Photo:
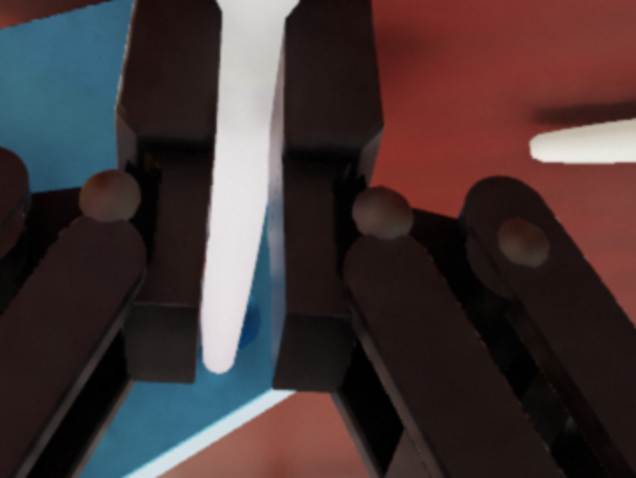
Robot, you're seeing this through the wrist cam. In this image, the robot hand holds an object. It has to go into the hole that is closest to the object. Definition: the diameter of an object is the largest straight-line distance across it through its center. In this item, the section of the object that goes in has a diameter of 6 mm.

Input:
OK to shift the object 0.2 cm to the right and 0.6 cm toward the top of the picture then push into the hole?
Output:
Not yet. Swing the object's rear end 20° to the right, pivoting on its leading end. Then make that move, and slide it straight in.
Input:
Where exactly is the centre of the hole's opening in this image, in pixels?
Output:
(232, 315)
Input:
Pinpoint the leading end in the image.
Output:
(218, 360)
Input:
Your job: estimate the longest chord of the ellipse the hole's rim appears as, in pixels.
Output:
66 px
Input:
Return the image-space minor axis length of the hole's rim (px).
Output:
54 px
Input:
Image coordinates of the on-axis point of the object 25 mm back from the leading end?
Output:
(226, 279)
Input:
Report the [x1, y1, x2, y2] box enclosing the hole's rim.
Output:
[204, 284, 261, 348]
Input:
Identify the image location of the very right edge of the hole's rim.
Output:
(261, 320)
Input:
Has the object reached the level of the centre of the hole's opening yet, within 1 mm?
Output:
Yes
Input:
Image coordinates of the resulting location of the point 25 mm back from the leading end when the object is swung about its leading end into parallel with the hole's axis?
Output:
(293, 292)
